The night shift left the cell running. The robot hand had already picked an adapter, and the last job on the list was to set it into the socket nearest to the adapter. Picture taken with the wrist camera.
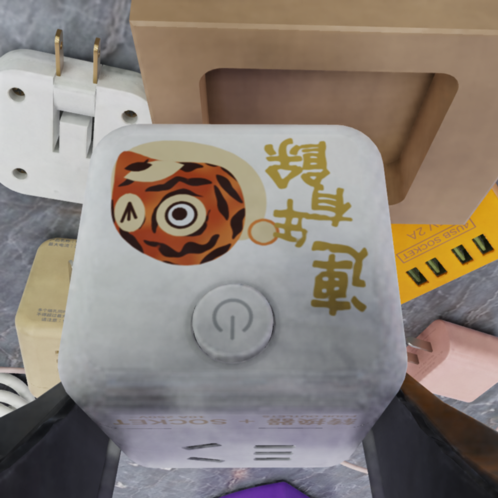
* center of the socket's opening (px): (317, 148)
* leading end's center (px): (240, 197)
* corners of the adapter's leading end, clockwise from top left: (114, 118), (359, 119), (329, 253), (154, 252)
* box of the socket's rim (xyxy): [197, 67, 466, 205]
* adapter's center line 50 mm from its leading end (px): (237, 405)
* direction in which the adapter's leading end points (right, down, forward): [-0.01, -0.88, 0.47]
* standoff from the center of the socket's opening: 24.2 mm
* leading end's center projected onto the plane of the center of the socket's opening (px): (241, 114)

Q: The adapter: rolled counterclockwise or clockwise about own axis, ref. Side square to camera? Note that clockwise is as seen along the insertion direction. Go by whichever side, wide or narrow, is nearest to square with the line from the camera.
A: counterclockwise

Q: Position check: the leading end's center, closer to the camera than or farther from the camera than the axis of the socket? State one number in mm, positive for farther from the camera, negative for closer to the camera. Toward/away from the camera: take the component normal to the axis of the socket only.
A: -15.9

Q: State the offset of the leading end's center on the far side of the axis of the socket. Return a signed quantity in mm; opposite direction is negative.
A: -15.9

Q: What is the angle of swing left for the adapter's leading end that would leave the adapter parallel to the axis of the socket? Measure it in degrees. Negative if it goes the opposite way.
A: -1

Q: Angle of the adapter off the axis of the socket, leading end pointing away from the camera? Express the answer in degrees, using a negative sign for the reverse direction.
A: +4

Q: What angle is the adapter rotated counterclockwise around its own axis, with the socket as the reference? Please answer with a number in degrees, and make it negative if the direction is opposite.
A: +1
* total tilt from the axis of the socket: 4°
